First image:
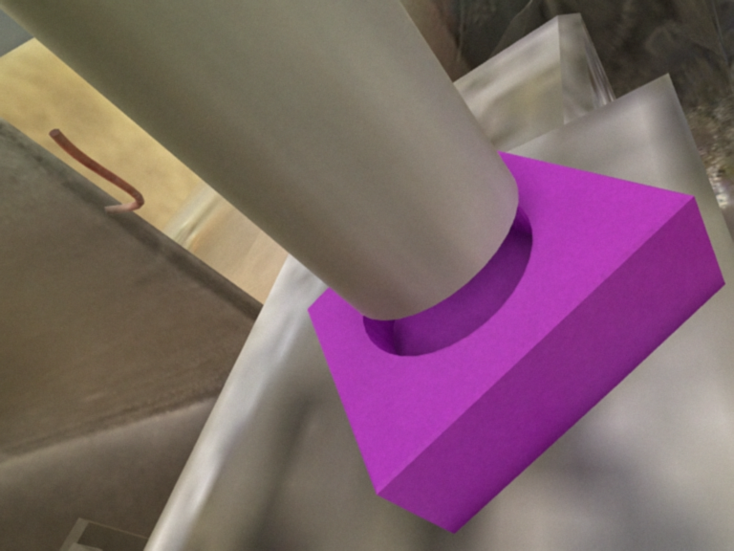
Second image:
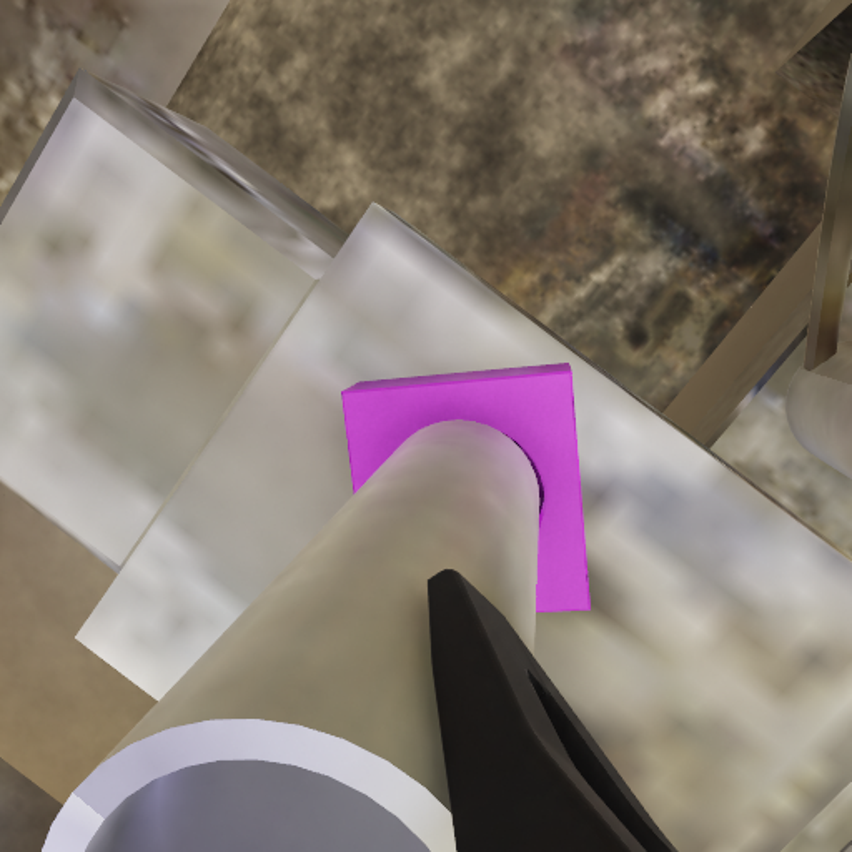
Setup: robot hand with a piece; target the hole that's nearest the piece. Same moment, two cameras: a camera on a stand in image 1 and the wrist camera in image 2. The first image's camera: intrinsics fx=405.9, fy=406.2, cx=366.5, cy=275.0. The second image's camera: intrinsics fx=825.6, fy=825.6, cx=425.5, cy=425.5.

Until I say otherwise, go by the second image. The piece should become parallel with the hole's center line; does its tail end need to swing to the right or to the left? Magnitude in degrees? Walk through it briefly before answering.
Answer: Leading end at x=459, y=498
50 mm back along its center line: x=436, y=552
If it were straight, that would be at x=438, y=554
The difference has a component of 2.0 px to the left
At about 4.42 px/mm, that's 2.0 / 4.42 = 0.5 mm
Its tail end leans asin(0.5 / 50) = 1° that way, so its leading end points to the right
=> 1° right
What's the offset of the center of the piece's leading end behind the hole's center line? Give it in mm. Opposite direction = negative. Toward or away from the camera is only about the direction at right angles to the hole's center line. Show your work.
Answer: The second image: leading end at x=459, y=498, hole at x=465, y=499
The first image: leading end at x=422, y=235, hole at x=436, y=269
Let g be the gap along the axis, d the offset away from the second image's camera, and s the offset to the right in the second image
s ≈ -1.9 mm
In the second image it looks 0.2 mm out along the axis: 0.27 g + 0.96 d + 0.01 s = 0.2
In the first image it looks 7.7 mm out along the axis: 0.81 g + 0.21 d - 0.55 s = 7.7
Solving: g = 8.8 mm, d = -2.2 mm
=> -2.2
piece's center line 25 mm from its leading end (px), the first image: x=350, y=154
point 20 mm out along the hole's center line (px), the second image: x=459, y=518
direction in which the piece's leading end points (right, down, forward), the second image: [0.14, -0.16, 0.98]
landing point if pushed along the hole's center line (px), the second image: x=462, y=490
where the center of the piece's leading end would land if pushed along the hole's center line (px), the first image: x=443, y=259
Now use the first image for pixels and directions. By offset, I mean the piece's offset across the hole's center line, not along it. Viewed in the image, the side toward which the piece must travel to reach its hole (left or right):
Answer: Left
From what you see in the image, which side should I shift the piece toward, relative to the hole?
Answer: The left
